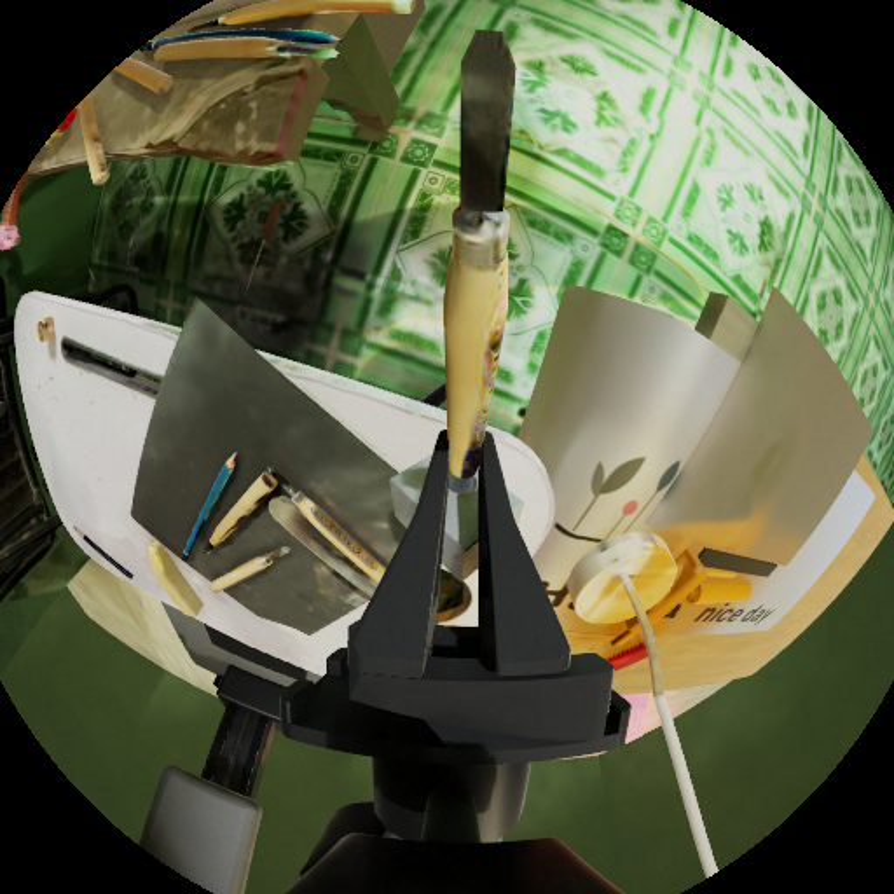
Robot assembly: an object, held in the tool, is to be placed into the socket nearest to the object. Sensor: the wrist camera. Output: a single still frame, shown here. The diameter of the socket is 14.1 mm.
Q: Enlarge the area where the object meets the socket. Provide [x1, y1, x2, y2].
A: [410, 350, 600, 540]
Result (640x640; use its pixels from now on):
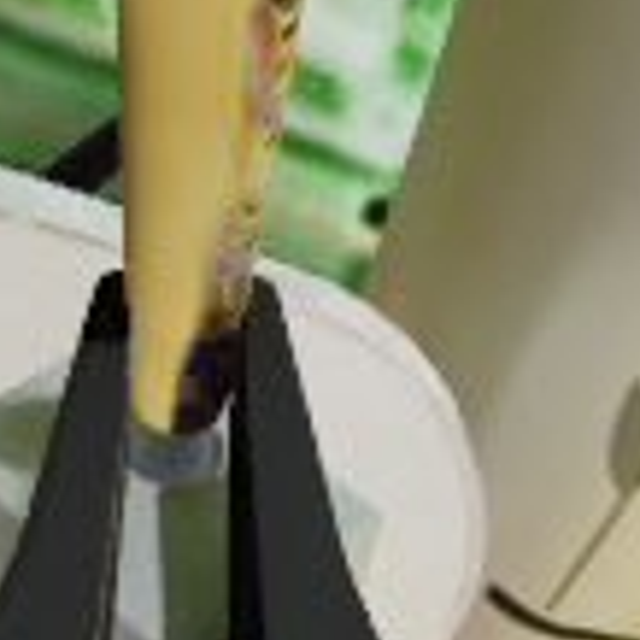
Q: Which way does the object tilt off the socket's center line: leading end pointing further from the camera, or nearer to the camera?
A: further
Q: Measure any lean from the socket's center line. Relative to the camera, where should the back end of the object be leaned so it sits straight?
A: Away from the camera
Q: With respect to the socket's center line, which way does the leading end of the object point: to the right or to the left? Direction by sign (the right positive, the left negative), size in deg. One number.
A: 0
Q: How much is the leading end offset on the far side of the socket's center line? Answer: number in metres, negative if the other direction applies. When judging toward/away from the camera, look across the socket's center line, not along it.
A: -0.0027
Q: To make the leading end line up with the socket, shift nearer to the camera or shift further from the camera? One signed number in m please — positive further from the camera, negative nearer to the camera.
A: 0.0027
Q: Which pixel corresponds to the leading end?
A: [178, 391]
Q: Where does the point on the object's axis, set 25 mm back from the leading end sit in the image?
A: [185, 309]
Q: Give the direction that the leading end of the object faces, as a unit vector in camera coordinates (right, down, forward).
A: [0.02, 0.39, 0.92]
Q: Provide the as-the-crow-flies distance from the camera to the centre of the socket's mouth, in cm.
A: 15.7 cm
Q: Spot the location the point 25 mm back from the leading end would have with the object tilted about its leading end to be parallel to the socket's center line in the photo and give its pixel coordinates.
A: [190, 233]
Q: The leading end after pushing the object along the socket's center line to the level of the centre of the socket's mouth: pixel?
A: [173, 461]
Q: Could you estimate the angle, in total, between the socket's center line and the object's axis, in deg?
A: 24°
